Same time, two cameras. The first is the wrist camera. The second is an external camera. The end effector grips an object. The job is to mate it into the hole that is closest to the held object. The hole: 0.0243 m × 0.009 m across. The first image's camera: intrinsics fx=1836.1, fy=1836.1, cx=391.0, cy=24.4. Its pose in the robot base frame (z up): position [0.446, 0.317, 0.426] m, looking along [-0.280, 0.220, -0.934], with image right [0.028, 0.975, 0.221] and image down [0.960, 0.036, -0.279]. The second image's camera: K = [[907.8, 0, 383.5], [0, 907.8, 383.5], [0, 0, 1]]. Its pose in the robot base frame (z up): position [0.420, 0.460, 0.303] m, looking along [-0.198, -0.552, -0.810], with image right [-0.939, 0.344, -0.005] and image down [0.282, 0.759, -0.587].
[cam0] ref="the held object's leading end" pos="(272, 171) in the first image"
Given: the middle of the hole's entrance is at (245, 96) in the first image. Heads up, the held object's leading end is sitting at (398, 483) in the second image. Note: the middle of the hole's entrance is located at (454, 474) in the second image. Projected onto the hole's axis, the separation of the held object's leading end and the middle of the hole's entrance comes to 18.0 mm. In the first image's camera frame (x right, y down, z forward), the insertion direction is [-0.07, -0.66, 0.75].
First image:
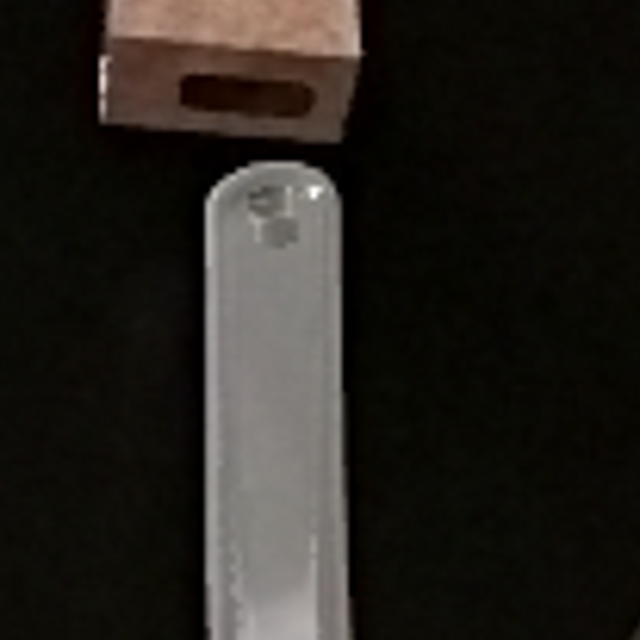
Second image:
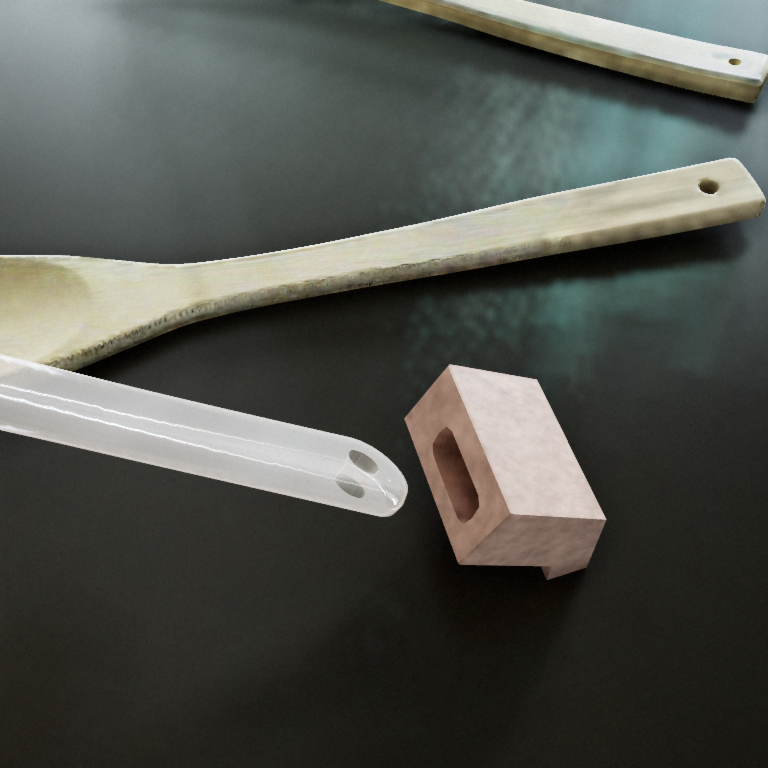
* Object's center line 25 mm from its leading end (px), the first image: (274, 271)
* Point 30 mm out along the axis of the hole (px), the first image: (248, 224)
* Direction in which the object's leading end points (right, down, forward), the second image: [0.76, 0.22, 0.61]
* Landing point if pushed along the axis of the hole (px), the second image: (461, 487)
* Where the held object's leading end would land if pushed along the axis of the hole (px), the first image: (269, 96)
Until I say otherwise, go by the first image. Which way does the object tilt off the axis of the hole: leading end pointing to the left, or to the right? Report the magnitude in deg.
0°
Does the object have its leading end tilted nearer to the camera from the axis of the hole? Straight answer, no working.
No
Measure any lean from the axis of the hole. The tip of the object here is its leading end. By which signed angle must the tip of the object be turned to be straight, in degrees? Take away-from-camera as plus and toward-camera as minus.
-7°
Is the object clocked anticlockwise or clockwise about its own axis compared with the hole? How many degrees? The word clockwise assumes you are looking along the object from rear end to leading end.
16° anticlockwise
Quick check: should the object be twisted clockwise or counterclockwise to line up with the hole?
clockwise
